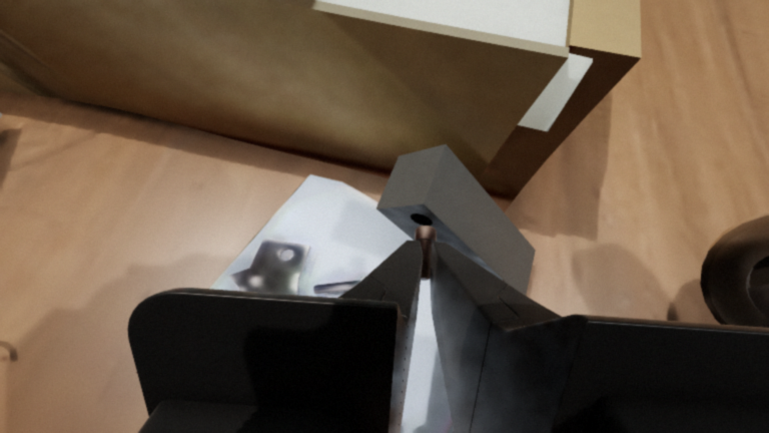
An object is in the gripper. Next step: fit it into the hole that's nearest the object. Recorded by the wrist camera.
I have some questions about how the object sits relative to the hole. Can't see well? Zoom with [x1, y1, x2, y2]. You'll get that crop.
[380, 180, 490, 290]
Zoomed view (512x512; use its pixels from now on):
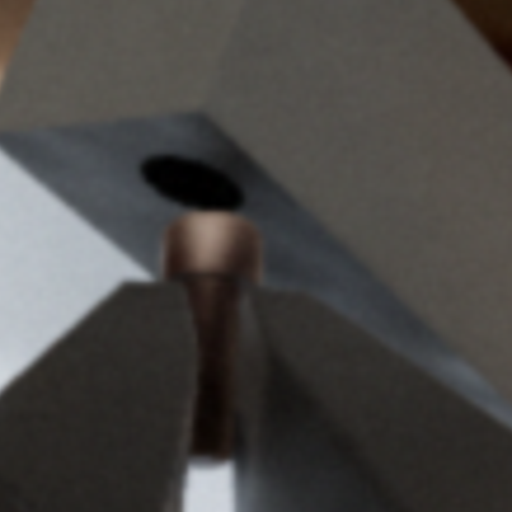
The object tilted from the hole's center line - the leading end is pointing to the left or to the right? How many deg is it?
16° left
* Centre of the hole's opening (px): [192, 184]
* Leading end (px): [213, 227]
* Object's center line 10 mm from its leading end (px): [206, 367]
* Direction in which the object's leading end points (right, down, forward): [0.09, -0.91, 0.40]
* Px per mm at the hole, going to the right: 14.5
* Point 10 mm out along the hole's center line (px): [145, 311]
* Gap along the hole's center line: 2.7 mm
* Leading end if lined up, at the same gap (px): [179, 217]
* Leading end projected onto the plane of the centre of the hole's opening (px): [225, 193]
